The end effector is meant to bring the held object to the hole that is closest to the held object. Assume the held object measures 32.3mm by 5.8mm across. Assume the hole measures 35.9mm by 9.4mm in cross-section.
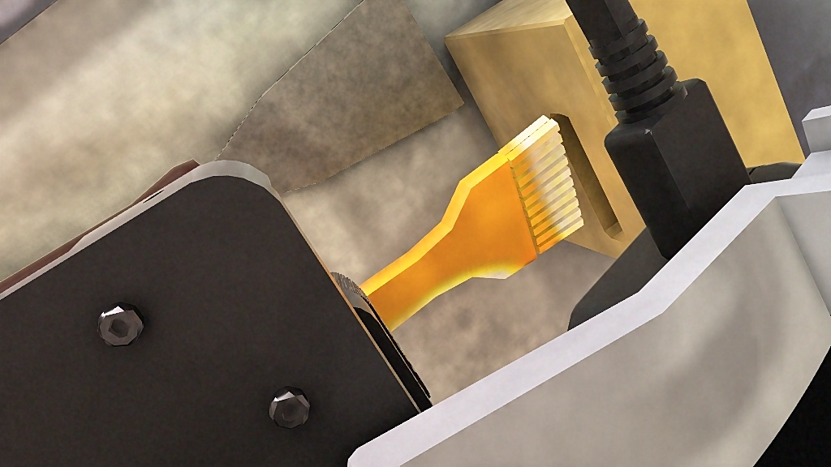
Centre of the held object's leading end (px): [563, 171]
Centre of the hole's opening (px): [588, 179]
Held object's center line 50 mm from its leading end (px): [396, 294]
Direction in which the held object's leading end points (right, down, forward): [0.79, -0.56, 0.25]
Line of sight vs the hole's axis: 66.7 degrees
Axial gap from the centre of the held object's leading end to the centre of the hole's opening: 3.8 mm
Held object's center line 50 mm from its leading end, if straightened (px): [391, 291]
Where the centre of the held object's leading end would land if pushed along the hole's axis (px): [576, 163]
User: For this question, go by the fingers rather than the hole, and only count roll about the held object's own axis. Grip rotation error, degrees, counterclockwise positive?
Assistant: -23.0°
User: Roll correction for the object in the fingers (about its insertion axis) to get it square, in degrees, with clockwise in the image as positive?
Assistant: -23.0°
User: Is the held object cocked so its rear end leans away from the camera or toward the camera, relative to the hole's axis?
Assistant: Toward
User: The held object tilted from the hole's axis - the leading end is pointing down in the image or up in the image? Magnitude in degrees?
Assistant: Up, 1.5 degrees
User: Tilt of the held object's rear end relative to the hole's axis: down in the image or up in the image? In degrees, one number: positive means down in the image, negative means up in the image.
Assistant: +1.5
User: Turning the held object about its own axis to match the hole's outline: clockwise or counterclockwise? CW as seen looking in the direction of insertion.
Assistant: Counterclockwise
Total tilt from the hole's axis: 3.9 degrees
